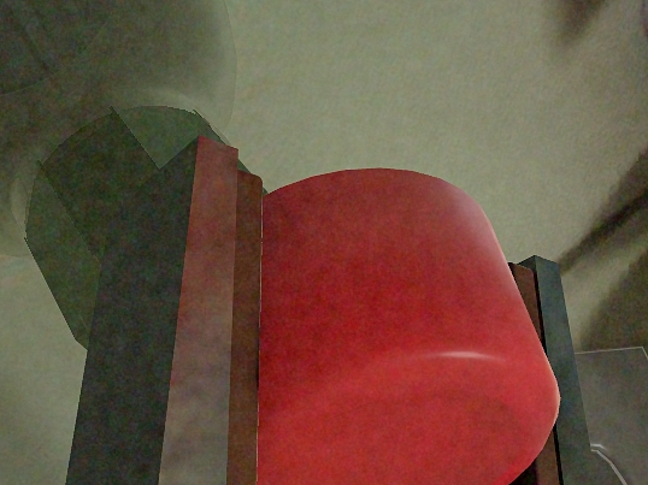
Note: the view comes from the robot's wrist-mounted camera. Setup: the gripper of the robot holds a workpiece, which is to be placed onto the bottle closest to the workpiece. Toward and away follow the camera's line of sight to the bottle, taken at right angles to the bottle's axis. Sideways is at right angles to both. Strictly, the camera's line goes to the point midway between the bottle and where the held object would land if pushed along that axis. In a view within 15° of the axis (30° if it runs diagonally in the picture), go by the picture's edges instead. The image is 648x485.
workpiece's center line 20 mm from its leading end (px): (385, 440)
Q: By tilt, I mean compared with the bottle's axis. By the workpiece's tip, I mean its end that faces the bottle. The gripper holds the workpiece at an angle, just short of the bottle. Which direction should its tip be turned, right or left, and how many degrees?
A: Left, 20 degrees
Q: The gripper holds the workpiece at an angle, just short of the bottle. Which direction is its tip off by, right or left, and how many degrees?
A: Right, 20 degrees
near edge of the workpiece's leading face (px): (274, 177)
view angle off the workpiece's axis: 51°
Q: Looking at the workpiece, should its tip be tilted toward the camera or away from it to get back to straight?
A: away
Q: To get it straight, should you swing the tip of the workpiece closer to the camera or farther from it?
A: farther
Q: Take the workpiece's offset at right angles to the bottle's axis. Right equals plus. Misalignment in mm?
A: 12.7 mm
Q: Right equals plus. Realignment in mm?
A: -12.7 mm
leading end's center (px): (339, 268)
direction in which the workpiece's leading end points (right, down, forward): [-0.26, -0.71, 0.65]
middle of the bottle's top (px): (198, 290)
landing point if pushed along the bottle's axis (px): (293, 216)
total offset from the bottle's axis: 12.7 mm
